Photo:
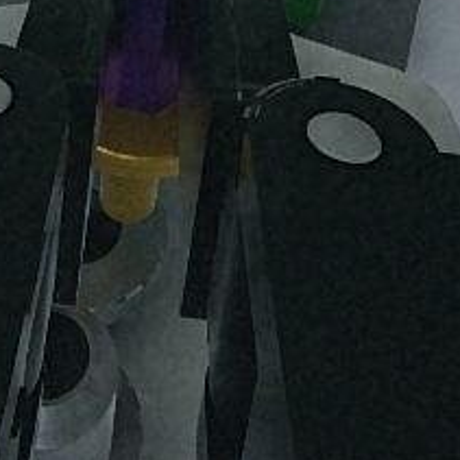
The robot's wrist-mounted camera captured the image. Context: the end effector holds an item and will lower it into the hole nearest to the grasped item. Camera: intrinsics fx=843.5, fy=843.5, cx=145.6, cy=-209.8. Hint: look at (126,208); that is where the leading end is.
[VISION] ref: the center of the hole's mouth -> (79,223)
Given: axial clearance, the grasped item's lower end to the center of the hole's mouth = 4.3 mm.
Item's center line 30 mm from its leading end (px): (143,65)
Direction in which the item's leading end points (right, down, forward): [-0.08, 0.86, 0.51]
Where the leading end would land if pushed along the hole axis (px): (124,228)

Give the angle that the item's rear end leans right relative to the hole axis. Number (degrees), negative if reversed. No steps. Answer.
0.7

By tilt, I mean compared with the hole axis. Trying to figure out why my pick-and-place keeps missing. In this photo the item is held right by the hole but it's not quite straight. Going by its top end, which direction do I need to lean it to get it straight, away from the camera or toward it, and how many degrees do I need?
Away from the camera, 4.4°

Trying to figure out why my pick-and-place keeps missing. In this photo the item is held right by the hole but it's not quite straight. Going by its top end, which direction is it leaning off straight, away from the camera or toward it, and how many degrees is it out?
Toward the camera, 4.4°

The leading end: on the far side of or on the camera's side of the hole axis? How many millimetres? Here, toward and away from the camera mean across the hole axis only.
Camera's side, 0.2 mm
